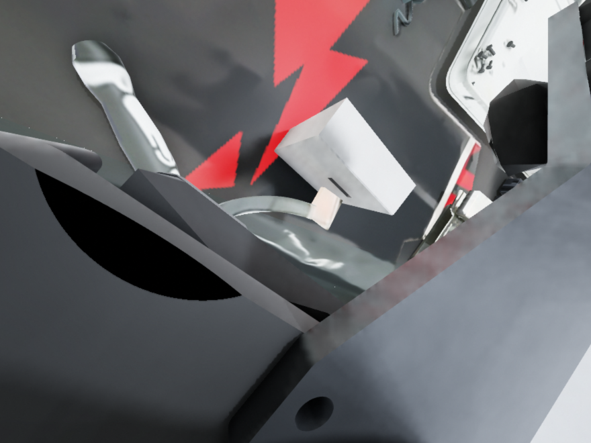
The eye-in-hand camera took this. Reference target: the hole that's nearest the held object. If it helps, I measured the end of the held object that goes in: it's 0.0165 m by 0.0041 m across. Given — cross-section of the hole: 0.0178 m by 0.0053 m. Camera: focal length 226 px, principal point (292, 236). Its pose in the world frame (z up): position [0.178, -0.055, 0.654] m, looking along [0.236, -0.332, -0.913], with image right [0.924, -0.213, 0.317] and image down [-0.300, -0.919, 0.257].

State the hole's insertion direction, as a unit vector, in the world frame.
[0.79, 0.61, 0.00]

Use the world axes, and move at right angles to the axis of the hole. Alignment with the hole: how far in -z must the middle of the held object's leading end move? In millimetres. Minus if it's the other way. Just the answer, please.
1.9

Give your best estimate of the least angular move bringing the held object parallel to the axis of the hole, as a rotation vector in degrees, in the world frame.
[0, 0, 0]

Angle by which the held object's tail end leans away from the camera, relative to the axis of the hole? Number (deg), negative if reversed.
-0.2

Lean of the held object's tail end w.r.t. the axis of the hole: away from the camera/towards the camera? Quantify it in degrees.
Towards, 0.2°

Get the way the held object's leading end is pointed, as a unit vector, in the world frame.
[0.80, 0.60, 0.00]
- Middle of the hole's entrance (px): (339, 187)
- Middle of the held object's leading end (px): (334, 193)
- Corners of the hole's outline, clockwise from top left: (327, 177), (331, 177), (351, 197), (346, 197)
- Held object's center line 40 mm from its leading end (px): (291, 249)
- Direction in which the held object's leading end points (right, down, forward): [0.61, -0.79, -0.01]
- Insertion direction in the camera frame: [0.61, -0.80, -0.01]
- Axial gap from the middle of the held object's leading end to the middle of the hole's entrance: 5.0 mm
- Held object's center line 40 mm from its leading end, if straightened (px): (291, 250)
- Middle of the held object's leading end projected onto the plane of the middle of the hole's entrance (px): (340, 186)
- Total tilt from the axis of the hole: 0.4°
